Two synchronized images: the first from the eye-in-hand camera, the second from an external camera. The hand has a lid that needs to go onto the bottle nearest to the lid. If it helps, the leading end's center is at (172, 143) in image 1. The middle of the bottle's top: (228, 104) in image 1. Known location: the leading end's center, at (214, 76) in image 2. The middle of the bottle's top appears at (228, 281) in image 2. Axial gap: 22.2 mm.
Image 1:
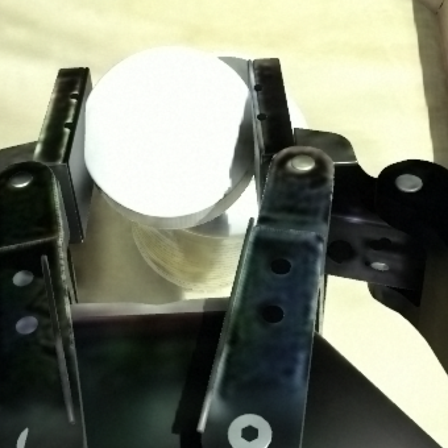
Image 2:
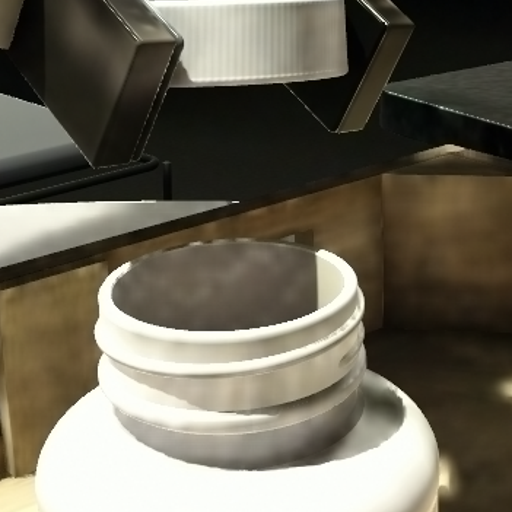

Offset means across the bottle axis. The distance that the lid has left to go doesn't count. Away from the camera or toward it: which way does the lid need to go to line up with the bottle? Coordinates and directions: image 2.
toward
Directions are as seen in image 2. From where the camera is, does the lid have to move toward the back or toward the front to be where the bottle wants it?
front
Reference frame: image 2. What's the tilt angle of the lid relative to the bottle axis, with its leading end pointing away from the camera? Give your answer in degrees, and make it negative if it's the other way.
-8.9
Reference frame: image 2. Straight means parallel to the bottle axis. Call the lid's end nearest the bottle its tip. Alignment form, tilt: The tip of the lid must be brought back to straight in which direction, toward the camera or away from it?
The tip must be brought back 8.9° away from the camera.
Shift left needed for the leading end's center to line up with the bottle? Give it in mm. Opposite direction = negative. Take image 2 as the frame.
-1
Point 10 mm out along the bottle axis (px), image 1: (232, 87)
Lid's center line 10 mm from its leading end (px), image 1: (169, 129)
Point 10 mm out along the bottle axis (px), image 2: (224, 210)
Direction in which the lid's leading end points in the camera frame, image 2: [0.03, 0.99, 0.12]
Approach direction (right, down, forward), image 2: [0.03, 0.96, 0.27]
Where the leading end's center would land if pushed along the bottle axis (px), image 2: (220, 217)
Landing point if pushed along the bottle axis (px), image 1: (170, 179)
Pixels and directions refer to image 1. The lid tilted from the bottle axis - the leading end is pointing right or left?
Right
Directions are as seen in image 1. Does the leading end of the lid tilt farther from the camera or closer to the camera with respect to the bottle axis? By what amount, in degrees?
7.4 degrees farther
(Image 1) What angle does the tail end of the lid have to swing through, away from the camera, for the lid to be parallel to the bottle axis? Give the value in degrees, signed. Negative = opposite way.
7.4
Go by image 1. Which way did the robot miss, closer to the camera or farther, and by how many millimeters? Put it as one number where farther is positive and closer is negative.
-24 mm
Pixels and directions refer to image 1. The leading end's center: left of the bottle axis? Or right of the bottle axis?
Left
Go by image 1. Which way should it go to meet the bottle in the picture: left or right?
Right
